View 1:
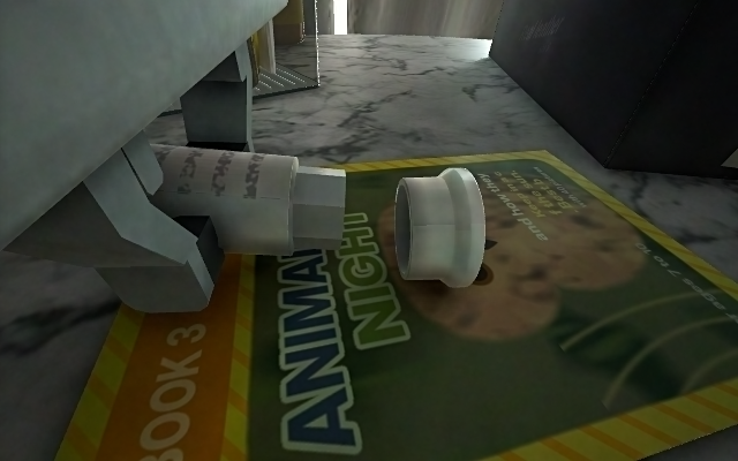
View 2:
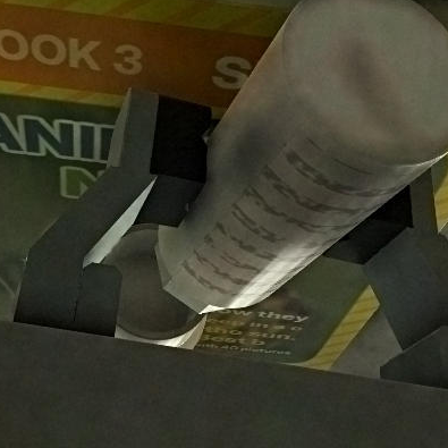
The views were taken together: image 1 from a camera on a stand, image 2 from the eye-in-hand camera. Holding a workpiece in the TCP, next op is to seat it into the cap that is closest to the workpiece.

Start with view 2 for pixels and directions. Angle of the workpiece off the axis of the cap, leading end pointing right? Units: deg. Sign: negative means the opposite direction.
1
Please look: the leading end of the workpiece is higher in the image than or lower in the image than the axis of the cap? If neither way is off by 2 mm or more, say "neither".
neither
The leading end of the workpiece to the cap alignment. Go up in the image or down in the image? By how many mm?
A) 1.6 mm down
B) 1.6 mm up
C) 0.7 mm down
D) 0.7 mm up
B
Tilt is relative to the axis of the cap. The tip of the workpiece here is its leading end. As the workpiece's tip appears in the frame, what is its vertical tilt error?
Tip tilted up
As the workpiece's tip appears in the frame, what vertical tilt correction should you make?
Tip tilted down
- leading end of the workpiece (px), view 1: [342, 210]
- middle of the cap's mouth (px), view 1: [401, 229]
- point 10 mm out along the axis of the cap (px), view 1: [366, 229]
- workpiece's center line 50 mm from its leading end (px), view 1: [160, 197]
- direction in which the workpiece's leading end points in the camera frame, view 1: [0.99, 0.06, 0.15]
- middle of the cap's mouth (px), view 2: [154, 279]
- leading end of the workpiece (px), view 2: [207, 259]
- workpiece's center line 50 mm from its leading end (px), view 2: [290, 168]
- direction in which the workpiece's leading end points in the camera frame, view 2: [-0.32, 0.48, 0.81]
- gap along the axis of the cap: 16.8 mm
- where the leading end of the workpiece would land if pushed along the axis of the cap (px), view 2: [185, 289]
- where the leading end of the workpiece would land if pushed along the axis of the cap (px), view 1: [398, 209]
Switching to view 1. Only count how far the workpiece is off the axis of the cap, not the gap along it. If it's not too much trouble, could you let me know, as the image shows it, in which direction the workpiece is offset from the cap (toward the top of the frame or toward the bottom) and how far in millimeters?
Toward the top of the frame, 5.9 mm
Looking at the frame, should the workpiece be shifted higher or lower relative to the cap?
Lower
